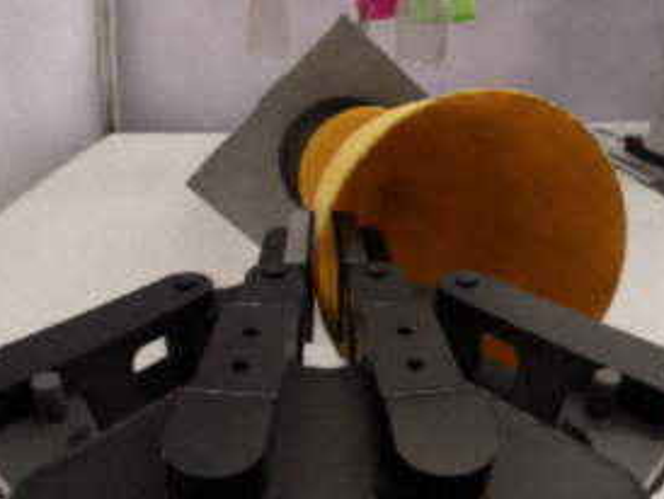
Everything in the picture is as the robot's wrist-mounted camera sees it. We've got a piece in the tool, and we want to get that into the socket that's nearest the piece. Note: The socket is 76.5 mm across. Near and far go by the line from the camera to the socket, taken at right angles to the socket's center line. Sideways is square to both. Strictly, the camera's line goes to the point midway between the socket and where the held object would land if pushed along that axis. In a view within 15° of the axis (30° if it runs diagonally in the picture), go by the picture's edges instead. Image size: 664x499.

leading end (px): (369, 177)
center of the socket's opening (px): (342, 161)
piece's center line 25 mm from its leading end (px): (378, 183)
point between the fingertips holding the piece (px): (323, 251)
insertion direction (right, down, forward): [-0.04, -0.19, 0.98]
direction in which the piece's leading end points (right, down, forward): [-0.05, -0.01, 1.00]
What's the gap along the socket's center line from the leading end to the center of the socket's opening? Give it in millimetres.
Unclear at this size: roughly 11 to 44 mm. A closer look would settle it.
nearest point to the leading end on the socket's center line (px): (348, 175)
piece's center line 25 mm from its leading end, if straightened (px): (377, 192)
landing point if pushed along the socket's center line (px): (362, 163)
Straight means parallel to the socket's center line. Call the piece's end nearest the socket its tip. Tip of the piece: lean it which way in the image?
Right
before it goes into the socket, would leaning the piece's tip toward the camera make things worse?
no
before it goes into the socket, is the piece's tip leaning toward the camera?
no
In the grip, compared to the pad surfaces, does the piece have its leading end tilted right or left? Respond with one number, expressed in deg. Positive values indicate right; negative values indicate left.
-5
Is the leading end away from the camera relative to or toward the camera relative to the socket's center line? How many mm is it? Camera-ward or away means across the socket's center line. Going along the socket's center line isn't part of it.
6 mm away
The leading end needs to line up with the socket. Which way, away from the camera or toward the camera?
toward
